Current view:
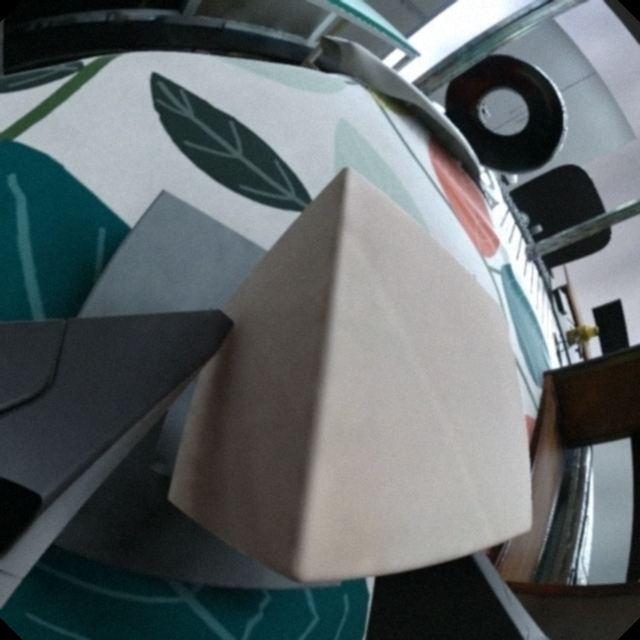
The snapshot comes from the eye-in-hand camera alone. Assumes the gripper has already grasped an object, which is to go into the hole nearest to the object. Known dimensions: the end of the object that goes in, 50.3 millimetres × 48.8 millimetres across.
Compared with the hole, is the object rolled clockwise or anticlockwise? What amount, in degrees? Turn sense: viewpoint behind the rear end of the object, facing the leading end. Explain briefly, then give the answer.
Across its leading end, its midline runs from [268, 522] to [298, 343]
Matched to the hole, that would run from [265, 522] to [299, 344]
So it's rolled about 1° anticlockwise
So: 1° anticlockwise
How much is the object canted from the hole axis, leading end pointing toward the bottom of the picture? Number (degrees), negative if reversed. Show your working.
Leading end at [283, 426]
50 mm back along its center line: [465, 372]
If it were straight, that would be at [472, 419]
The difference has a component of 47.5 px toward the top of the picture
At about 7.28 px/mm, that's 47.5 / 7.28 = 6.5 mm
Its rear end leans asin(6.5 / 50) = 7° that way, so its leading end points toward the bottom of the picture
So: 7
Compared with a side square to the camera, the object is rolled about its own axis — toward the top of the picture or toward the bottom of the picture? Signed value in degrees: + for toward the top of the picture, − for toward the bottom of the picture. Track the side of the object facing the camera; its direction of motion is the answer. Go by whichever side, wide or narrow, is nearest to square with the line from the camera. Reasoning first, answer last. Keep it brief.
Across its leading end, its midline runs from [268, 522] to [298, 343]
Square to the camera, that would run from [308, 517] to [262, 335]
So it's rolled about 26° toward the top of the picture
So: 26
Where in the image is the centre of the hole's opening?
[254, 415]
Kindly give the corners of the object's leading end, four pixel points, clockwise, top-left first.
[221, 307], [360, 370], [346, 528], [166, 502]
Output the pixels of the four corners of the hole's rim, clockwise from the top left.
[208, 307], [333, 369], [301, 508], [149, 471]
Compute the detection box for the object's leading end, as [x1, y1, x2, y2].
[166, 307, 360, 528]
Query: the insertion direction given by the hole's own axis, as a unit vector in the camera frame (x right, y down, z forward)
[-0.59, 0.28, 0.76]
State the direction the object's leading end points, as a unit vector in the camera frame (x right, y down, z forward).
[-0.59, 0.40, 0.71]
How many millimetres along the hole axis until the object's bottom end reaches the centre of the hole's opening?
16.7 mm
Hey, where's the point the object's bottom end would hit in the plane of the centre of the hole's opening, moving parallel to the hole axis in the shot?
[256, 425]
